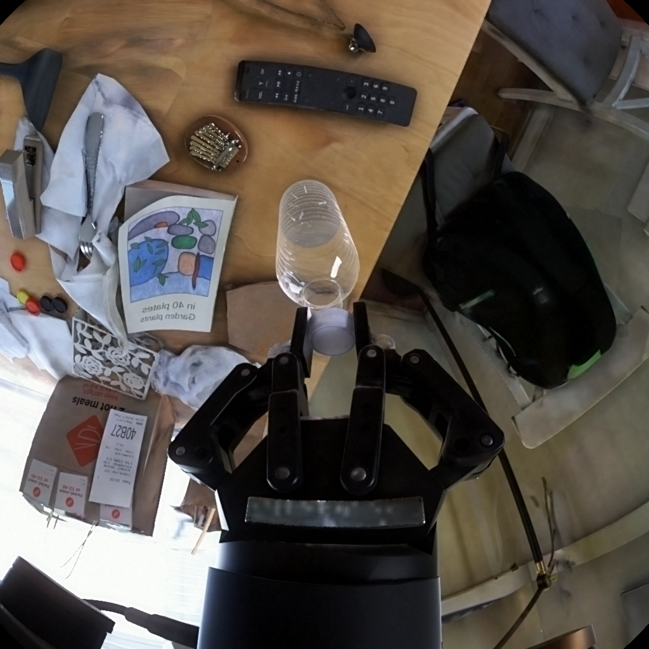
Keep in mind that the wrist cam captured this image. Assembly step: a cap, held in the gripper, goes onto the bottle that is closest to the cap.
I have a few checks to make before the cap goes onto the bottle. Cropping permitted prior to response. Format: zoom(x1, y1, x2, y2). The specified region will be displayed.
zoom(290, 240, 400, 350)
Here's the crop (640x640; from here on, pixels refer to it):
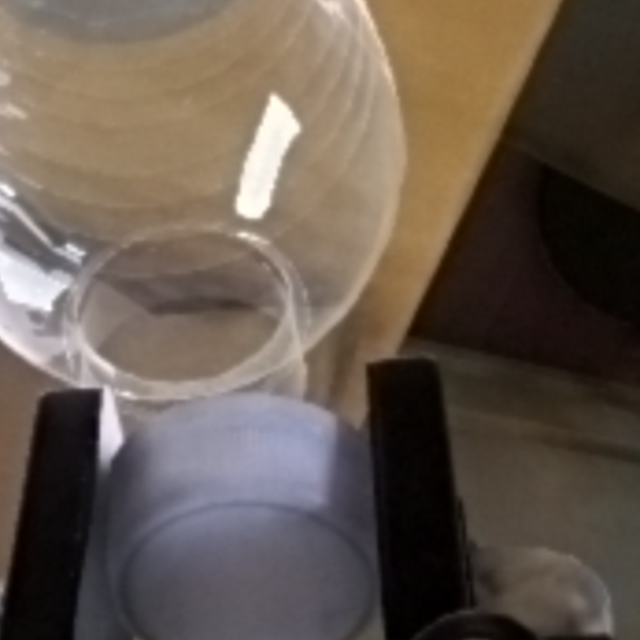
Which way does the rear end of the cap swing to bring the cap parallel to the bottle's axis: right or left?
Right
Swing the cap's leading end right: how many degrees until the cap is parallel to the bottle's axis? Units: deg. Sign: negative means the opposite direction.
-8
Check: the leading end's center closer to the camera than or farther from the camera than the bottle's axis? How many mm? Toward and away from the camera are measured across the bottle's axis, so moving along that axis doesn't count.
Closer, 0.7 mm
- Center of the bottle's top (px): (187, 332)
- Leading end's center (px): (247, 500)
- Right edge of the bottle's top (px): (311, 311)
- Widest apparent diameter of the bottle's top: 249 px
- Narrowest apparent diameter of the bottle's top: 199 px
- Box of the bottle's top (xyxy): [63, 228, 310, 427]
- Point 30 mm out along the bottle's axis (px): (215, 515)
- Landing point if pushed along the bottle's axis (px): (215, 322)
